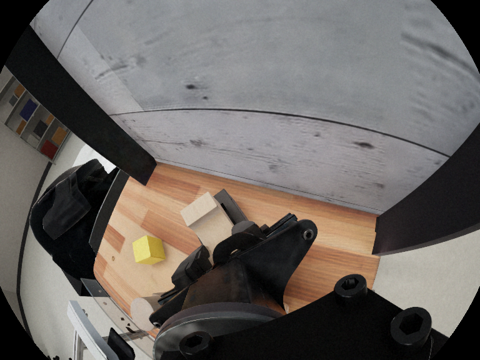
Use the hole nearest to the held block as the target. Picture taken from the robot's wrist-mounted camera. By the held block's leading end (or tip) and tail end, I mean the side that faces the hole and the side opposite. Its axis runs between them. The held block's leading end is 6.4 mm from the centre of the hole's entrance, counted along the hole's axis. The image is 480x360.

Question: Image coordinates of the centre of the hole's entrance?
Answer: (225, 238)
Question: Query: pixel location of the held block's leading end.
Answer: (222, 237)
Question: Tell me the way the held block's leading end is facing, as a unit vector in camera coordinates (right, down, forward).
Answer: [0.20, 0.42, 0.88]
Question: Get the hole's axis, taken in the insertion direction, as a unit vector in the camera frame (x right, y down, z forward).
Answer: [0.27, 0.43, 0.86]
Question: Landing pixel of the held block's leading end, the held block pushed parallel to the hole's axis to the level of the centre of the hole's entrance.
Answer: (225, 238)
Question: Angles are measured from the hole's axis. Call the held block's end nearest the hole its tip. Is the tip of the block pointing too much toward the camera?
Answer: No
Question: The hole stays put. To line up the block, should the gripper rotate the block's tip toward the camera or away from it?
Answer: Rotate the tip 5° toward the camera.
